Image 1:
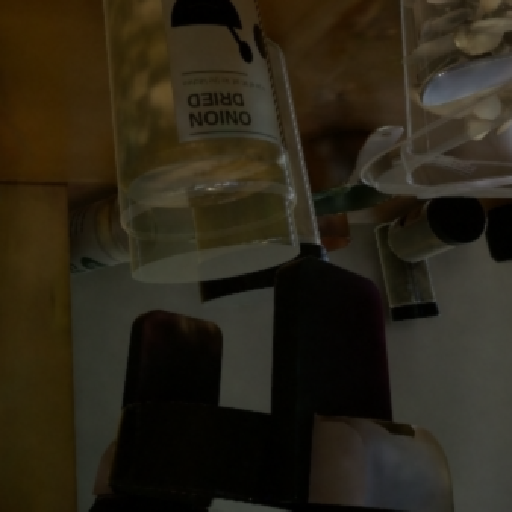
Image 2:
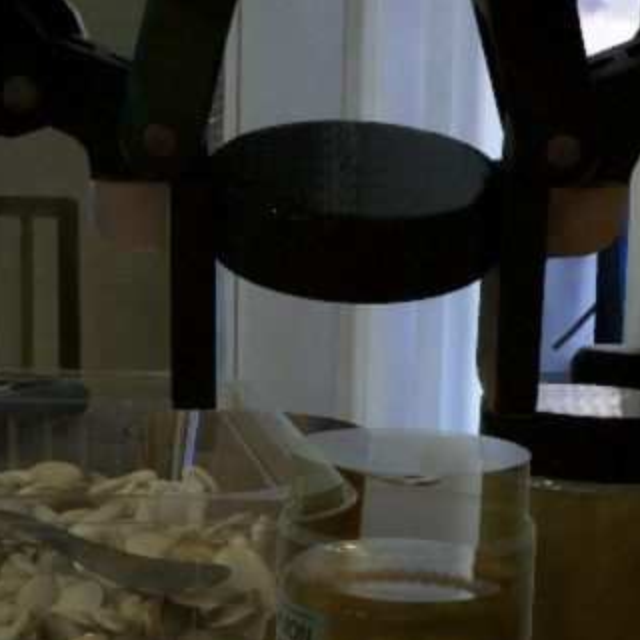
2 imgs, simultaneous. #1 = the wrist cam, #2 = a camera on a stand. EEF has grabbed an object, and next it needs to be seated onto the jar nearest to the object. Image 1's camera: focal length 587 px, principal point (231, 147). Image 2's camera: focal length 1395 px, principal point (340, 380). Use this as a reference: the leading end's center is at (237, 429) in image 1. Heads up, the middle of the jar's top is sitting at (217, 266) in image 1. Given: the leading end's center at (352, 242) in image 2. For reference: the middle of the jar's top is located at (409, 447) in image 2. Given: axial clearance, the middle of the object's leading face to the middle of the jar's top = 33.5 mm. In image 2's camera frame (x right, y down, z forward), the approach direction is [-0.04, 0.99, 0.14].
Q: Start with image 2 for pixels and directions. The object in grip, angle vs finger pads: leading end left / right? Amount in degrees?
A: left, 2°
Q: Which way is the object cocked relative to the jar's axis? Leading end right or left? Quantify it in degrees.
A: left, 1°
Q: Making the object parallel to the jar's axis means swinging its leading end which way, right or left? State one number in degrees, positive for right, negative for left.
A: 1
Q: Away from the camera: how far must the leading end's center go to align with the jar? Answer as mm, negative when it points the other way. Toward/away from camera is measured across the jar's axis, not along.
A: 9.7
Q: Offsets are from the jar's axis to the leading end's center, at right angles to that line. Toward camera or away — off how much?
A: 9.7 mm toward the camera.
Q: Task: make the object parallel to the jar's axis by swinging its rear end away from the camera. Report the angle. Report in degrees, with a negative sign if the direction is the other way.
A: 20
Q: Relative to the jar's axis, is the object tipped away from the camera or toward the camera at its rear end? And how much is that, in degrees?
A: toward, 20°
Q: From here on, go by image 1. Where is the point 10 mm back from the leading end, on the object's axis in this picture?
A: (230, 490)
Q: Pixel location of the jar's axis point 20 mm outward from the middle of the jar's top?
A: (229, 356)
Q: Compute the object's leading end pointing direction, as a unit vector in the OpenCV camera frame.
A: [0.14, -0.82, 0.55]
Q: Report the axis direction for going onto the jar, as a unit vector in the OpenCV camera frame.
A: [-0.14, -0.92, 0.35]
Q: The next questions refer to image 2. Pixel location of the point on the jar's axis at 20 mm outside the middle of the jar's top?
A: (415, 326)
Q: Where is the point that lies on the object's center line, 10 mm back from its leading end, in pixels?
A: (356, 181)
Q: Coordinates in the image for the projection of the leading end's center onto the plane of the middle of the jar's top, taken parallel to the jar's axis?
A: (344, 456)
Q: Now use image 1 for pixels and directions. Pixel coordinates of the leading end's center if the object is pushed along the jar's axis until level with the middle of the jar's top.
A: (214, 254)
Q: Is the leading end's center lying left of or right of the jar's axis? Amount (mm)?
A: left, 0.2 mm
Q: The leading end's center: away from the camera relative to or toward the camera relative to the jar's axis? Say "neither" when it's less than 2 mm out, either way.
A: toward
